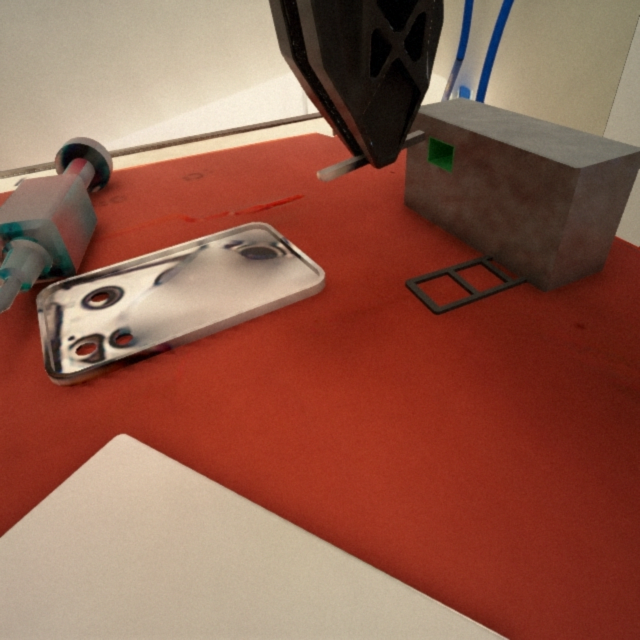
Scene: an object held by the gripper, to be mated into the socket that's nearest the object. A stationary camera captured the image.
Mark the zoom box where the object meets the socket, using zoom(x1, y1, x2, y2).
zoom(340, 20, 530, 210)
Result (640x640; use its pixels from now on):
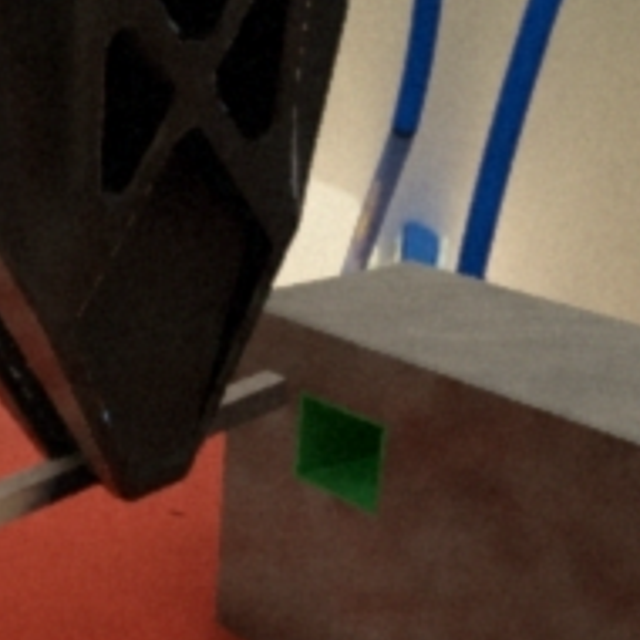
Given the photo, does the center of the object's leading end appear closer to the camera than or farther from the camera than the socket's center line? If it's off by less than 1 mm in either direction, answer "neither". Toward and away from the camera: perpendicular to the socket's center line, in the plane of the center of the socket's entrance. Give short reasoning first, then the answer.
Leading end at (285, 383), socket at (338, 452)
Gap along the axis ≈ 2.5 mm
Pushed straight in, it lands at (311, 377)
Its miss has a component of 16.2 px farther from the camera
Scale that way ≈ 7.94 px/mm
Offset = 16.2 / 7.94 = 2.0 mm
Answer: farther
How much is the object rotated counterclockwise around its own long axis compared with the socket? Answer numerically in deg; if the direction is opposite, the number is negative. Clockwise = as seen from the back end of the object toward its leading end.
13
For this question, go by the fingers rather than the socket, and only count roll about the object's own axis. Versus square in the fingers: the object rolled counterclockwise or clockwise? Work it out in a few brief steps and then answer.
Across its leading end, its midline runs from (283, 370) to (287, 395)
Square in the fingers, that would run from (284, 371) to (285, 395)
So it's rolled about 14° counterclockwise
Answer: counterclockwise
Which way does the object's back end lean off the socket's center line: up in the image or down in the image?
down
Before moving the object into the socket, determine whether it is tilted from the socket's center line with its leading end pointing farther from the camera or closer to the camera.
closer
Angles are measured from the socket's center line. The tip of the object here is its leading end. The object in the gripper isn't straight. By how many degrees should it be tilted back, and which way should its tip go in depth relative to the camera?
4°, tip away from the camera
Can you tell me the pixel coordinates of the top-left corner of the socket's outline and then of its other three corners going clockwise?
(303, 395), (382, 428), (373, 510), (297, 474)
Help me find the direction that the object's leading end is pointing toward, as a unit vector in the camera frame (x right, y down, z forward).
[0.88, -0.42, 0.20]
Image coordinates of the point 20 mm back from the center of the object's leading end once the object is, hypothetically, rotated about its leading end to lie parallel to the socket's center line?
(60, 433)
